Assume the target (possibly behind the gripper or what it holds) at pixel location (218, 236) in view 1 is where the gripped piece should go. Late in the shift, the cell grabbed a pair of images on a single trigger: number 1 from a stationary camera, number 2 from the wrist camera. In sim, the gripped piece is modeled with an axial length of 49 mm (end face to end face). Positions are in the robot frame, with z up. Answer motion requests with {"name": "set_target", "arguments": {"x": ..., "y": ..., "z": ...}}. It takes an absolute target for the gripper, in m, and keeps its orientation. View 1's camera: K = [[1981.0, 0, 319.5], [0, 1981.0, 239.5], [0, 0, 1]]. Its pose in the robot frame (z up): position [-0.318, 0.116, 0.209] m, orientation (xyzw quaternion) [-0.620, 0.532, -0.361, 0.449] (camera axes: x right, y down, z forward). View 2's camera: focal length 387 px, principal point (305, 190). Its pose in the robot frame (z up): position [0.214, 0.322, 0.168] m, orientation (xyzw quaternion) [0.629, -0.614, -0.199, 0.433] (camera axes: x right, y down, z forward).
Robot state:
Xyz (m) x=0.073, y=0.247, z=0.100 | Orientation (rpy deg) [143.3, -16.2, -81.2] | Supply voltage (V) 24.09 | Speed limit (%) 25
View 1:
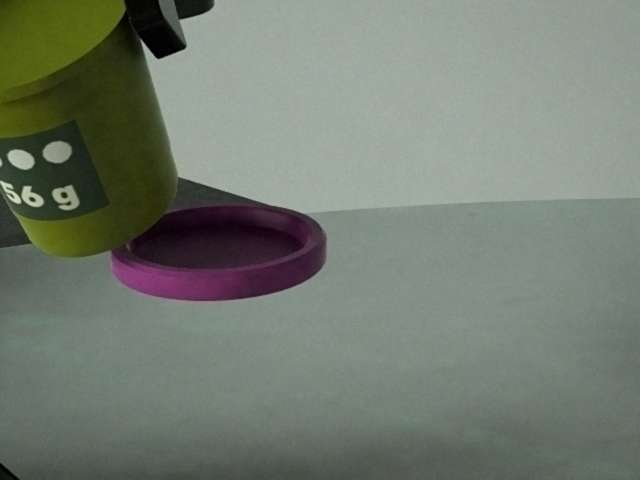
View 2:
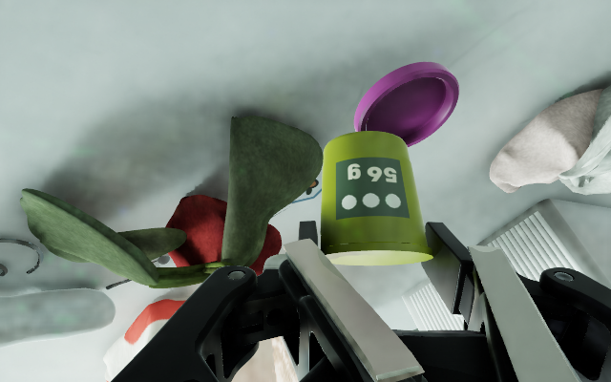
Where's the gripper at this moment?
x=0.073, y=0.247, z=0.100
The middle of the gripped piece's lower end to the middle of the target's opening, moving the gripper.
{"name": "set_target", "arguments": {"x": 0.082, "y": 0.223, "z": 0.090}}
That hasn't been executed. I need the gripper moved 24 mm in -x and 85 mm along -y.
{"name": "set_target", "arguments": {"x": 0.049, "y": 0.162, "z": 0.100}}
